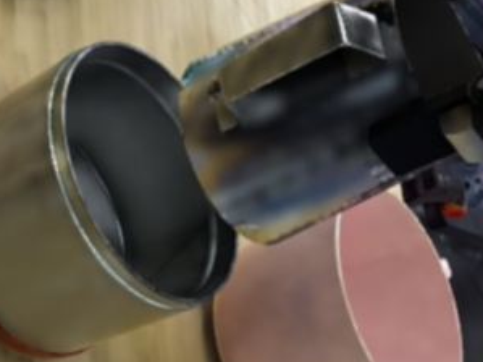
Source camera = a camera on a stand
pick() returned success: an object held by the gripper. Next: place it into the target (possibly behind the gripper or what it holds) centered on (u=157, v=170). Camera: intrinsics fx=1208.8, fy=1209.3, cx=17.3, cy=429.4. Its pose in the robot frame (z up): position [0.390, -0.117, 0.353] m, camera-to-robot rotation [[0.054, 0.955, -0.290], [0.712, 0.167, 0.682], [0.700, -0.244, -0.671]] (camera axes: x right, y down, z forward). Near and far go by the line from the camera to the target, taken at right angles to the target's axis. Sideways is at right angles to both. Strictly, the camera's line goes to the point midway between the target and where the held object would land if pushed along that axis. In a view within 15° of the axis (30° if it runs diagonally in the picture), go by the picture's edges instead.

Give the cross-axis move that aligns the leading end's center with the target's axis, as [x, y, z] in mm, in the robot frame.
[-1.4, -11.0, 0.0]
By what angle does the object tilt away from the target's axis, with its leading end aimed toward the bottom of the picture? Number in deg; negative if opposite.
0
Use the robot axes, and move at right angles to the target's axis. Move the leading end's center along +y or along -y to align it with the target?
-y
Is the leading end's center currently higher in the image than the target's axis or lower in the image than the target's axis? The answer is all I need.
Lower
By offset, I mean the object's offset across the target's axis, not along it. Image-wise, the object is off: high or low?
Low
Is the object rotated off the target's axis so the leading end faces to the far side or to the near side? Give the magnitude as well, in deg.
1° to the near side
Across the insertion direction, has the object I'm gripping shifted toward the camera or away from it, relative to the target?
It has shifted away from the camera.
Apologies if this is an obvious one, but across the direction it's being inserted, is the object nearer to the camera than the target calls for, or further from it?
further
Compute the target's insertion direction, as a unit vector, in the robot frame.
[0.00, 0.00, -1.00]
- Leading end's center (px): (239, 150)
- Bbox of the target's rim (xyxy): [65, 45, 236, 298]
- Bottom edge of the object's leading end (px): (279, 242)
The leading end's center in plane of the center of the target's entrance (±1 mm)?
No
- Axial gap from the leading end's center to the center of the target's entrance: 32.8 mm
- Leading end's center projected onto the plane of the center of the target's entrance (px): (174, 182)
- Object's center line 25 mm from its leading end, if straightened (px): (292, 124)
